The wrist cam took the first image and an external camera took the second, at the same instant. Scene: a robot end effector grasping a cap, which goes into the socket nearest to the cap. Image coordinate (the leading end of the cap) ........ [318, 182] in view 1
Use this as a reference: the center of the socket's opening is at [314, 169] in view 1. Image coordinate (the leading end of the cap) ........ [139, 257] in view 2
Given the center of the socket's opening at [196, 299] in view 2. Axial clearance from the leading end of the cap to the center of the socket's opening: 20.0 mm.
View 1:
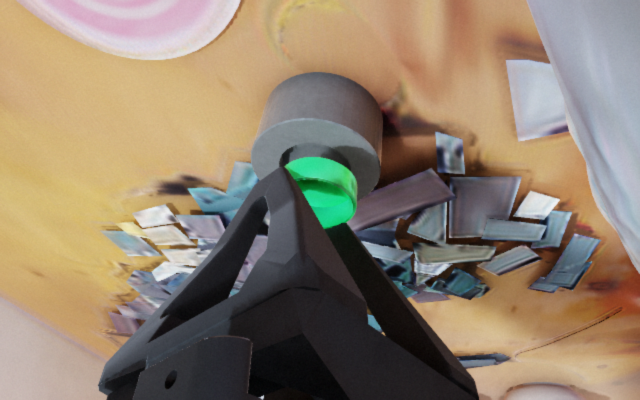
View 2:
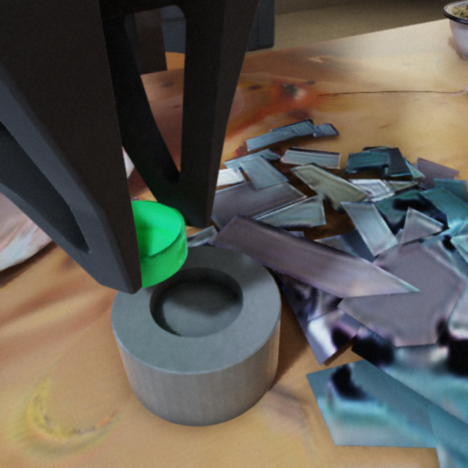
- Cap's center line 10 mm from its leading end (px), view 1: [314, 203]
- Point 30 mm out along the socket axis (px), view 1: [304, 226]
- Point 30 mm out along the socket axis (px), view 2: [188, 228]
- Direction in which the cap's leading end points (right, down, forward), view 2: [0.03, 0.78, 0.62]
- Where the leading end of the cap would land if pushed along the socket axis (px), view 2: [149, 301]
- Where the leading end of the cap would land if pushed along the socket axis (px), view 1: [324, 144]
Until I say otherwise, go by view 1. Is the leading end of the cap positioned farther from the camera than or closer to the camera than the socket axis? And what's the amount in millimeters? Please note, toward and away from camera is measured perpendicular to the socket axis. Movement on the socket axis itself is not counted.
15.6 mm closer
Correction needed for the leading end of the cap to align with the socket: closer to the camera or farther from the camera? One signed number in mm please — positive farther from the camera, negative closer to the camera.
15.6
